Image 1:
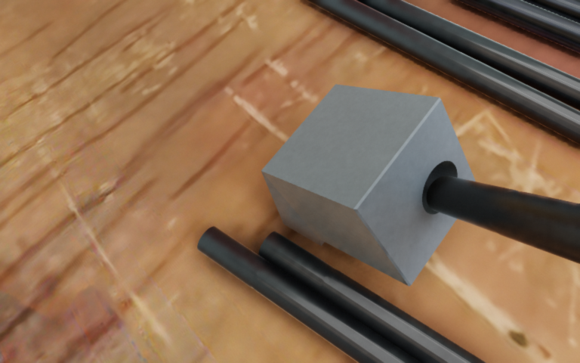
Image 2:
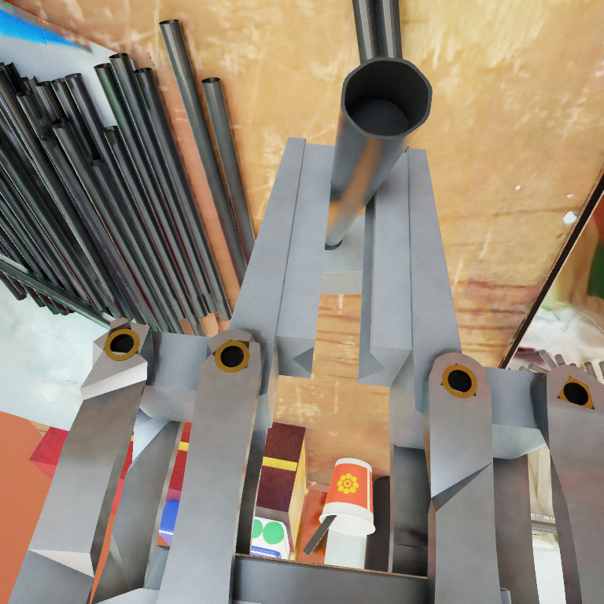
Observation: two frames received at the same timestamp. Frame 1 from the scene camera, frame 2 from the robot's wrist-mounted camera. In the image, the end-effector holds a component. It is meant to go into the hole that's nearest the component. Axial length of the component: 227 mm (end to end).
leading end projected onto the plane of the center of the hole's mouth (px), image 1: (436, 191)

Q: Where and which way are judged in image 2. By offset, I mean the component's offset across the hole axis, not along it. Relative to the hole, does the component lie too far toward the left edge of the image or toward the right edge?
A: It lies too far toward the right edge.

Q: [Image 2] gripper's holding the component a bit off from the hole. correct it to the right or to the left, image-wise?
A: to the left

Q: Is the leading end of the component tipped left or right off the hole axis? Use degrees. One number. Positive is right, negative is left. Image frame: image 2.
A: -3
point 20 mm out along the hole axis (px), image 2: (324, 224)
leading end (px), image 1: (443, 193)
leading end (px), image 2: (331, 238)
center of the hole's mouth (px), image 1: (440, 187)
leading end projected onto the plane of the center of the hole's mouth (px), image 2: (332, 239)
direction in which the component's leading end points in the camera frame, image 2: [0.04, -0.07, 1.00]
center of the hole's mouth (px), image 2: (329, 239)

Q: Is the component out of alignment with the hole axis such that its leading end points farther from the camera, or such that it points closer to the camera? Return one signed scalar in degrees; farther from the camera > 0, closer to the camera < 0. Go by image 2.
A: 24
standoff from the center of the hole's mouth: 0.002 m
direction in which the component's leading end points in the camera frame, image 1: [-0.24, -0.14, 0.96]
